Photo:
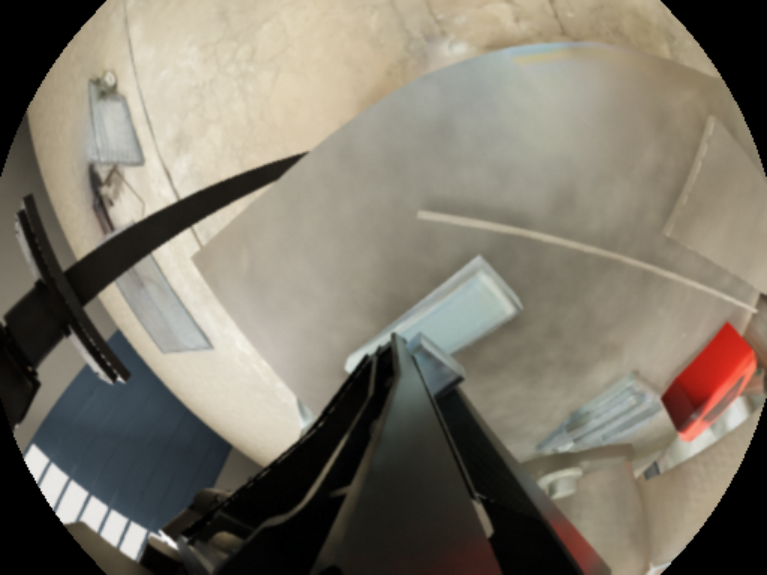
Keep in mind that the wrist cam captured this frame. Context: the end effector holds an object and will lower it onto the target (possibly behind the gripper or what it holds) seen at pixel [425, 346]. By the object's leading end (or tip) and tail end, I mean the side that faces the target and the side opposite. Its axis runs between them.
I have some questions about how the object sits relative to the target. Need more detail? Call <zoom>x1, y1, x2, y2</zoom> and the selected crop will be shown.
<zoom>300, 160, 650, 510</zoom>
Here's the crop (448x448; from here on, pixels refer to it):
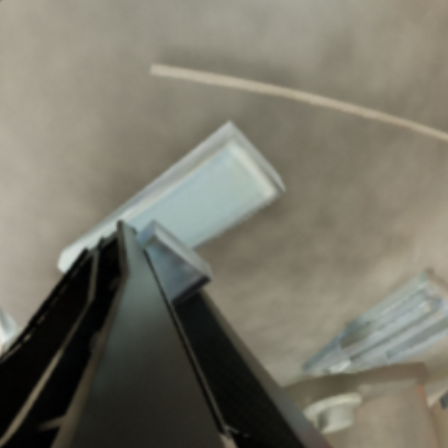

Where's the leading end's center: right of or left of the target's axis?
left

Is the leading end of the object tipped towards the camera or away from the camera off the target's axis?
away

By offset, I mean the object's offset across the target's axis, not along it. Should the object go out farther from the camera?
No
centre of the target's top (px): (160,238)
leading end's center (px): (92,312)
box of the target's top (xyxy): [56, 135, 288, 301]
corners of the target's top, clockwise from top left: (56,267), (235,135), (288,195), (110,301)
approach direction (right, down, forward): [0.15, -0.55, 0.82]
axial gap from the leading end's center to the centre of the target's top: 9.8 mm
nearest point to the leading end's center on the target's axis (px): (158,270)
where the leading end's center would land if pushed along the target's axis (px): (99,283)
